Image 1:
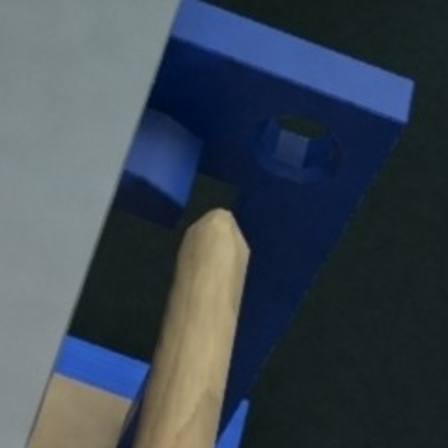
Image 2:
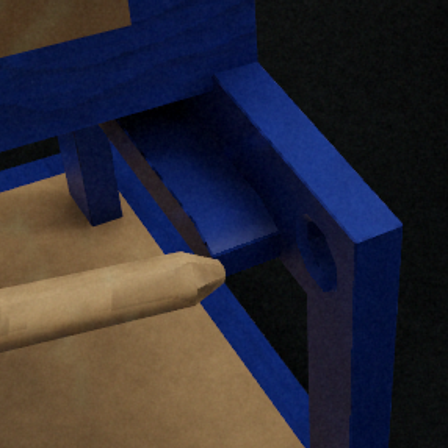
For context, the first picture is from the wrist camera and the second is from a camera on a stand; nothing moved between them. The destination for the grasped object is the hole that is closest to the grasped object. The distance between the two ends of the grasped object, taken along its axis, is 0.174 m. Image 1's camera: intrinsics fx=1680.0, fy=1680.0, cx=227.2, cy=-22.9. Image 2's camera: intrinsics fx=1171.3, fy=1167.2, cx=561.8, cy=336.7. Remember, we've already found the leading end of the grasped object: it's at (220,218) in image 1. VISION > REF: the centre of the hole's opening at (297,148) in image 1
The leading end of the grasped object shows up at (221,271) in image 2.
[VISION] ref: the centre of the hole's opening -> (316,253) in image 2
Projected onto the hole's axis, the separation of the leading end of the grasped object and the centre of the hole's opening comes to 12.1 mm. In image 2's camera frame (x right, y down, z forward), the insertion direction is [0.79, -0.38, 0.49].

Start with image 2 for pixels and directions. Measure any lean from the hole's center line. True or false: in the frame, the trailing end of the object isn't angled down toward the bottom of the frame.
True
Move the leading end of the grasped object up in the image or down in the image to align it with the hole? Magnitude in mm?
2.5 mm down
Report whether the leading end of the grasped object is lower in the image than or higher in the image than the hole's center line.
higher
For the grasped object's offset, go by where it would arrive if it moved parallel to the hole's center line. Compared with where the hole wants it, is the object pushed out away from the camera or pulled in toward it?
Pushed out
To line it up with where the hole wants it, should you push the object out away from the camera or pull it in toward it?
Pull in
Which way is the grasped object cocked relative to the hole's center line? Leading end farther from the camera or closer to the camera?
farther
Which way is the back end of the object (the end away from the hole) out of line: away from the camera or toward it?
Toward it
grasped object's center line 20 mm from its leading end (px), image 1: (197,328)
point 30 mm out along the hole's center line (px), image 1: (250,339)
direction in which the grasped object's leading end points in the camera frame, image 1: [0.13, -0.51, 0.85]
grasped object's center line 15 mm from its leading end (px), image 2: (122,293)
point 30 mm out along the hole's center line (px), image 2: (119,330)
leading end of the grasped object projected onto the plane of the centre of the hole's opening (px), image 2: (294,243)
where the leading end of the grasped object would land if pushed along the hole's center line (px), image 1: (240,147)
